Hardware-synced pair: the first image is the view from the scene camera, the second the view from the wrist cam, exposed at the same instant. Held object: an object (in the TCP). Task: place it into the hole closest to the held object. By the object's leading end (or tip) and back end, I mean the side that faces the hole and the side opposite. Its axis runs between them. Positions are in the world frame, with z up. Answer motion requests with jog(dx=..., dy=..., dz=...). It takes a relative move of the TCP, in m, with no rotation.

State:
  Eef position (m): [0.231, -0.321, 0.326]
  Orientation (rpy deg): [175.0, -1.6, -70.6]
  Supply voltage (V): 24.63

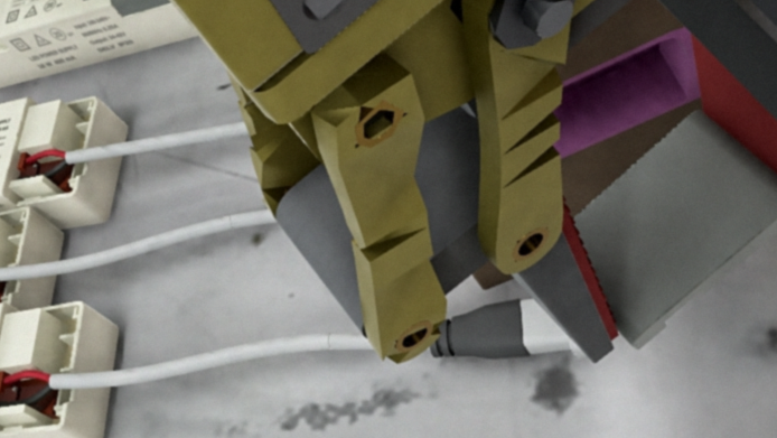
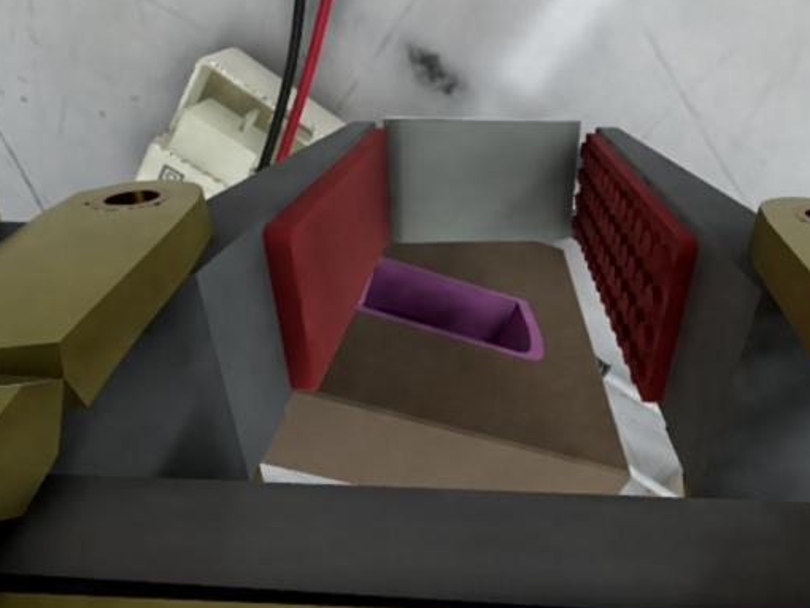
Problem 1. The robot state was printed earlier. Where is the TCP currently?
[0.231, -0.321, 0.326]
